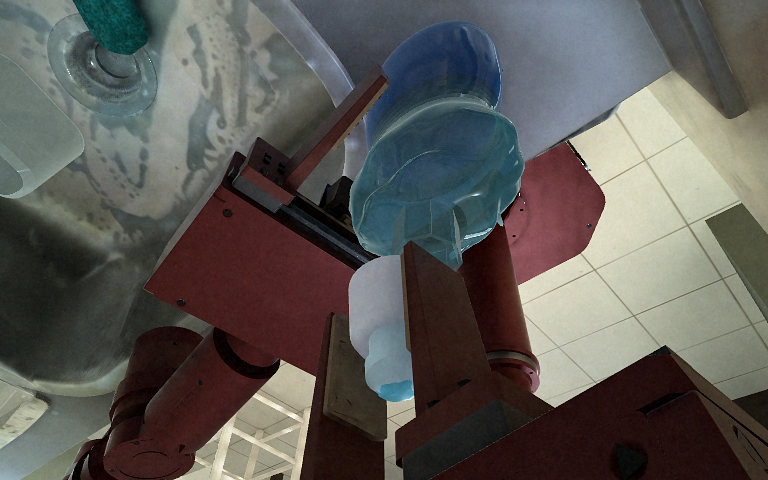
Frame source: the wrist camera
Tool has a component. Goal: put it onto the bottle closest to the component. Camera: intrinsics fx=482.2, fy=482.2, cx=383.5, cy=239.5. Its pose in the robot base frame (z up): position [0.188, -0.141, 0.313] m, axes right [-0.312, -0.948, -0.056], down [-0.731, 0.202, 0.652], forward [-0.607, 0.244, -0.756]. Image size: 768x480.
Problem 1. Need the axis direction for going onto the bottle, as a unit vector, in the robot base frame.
[0.00, 0.00, -1.00]
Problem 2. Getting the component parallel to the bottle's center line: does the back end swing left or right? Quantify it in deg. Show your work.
Leading end at [393, 288]
30 mm back along its center line: [401, 359]
If it were straight, that would be at [389, 361]
The difference has a component of 12.3 px right
At about 3.35 px/mm, that's 12.3 / 3.35 = 3.7 mm
Its back end leans asin(3.7 / 30) = 7° that way, so its leading end points left
So: Left, 7 degrees
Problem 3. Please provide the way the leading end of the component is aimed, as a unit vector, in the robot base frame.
[0.01, 0.13, -0.99]
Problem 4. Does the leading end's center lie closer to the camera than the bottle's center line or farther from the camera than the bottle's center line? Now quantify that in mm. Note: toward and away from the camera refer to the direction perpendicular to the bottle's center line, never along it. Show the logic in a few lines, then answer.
Leading end at [393, 288], bottle at [426, 260]
Gap along the axis ≈ 11.8 mm
Pushed straight on, it lands at [394, 265]
Its miss has a component of 5.4 px farther from the camera
Scale that way ≈ 2.0 px/mm
Offset = 5.4 / 2.0 = 2.7 mm
So: Farther, 2.7 mm
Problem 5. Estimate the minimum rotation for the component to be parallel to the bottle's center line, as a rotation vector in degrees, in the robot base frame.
[-7, 1, 0]
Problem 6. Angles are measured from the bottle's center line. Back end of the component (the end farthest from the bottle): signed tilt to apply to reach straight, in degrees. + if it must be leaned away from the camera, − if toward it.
2°
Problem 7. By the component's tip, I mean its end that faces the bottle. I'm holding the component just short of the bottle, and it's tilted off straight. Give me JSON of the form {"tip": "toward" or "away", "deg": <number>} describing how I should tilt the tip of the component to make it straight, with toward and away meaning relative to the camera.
{"tip": "toward", "deg": 2}
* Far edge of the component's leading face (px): [393, 318]
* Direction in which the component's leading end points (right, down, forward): [-0.07, -0.63, 0.78]
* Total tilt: 7 degrees
